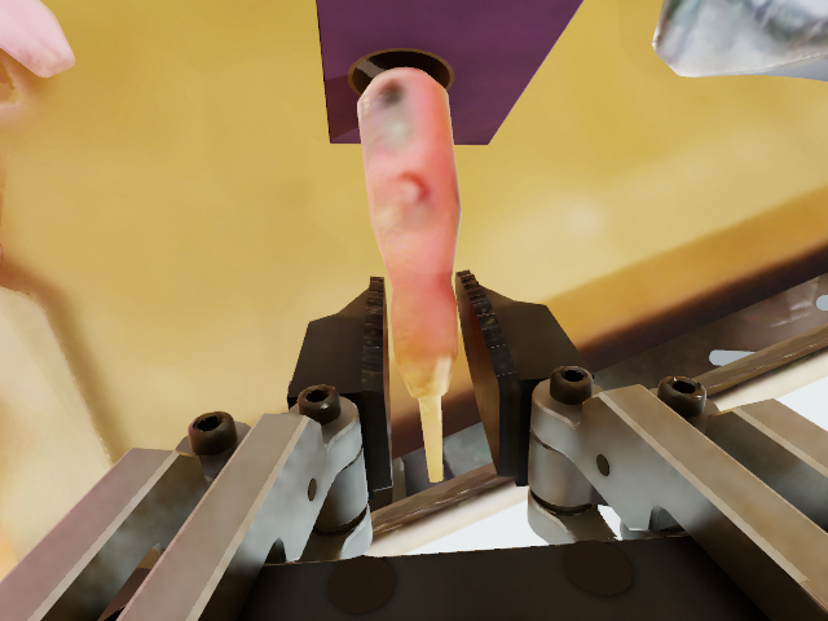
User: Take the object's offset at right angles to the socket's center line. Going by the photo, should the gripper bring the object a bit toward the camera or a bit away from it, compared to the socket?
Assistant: A bit away from the camera, 3 mm.
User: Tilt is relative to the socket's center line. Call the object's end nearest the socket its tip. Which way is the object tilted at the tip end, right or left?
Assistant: Left
